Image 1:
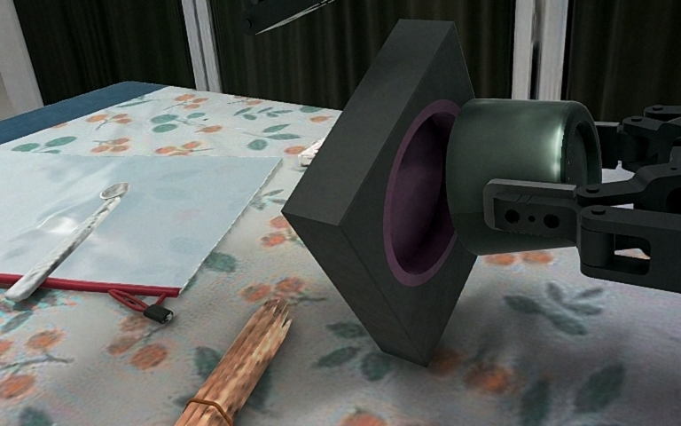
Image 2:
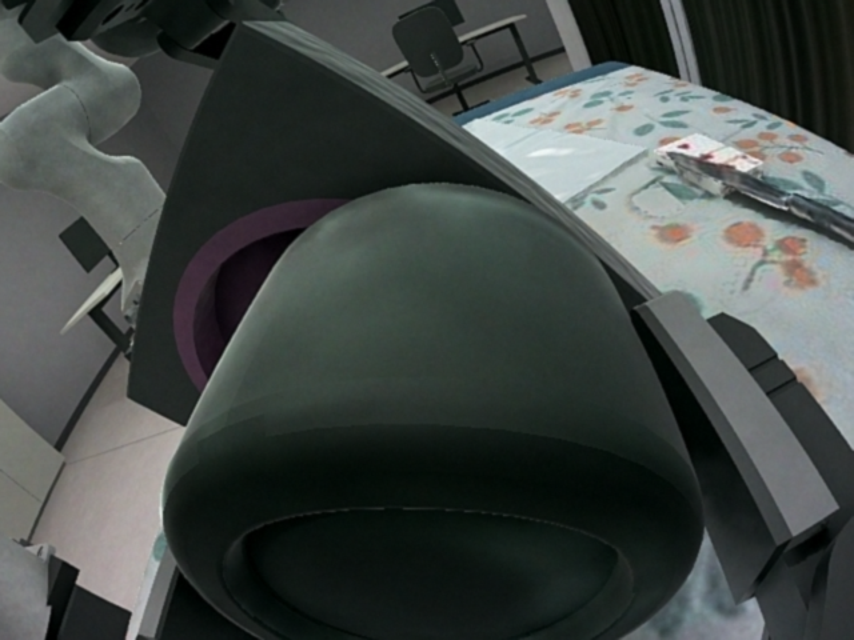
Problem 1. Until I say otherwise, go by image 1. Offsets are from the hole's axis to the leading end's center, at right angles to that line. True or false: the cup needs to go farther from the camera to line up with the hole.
False
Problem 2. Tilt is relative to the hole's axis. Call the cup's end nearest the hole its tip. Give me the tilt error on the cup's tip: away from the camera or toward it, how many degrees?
Away from the camera, 3.3°
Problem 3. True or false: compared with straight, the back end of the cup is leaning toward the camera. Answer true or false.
true
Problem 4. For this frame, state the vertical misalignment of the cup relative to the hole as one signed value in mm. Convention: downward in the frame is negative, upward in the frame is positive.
+12.6 mm
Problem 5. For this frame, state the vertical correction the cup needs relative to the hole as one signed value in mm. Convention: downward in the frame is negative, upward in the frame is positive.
-12.6 mm
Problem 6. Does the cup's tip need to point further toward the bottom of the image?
No
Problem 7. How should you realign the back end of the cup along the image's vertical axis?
Tilt it down
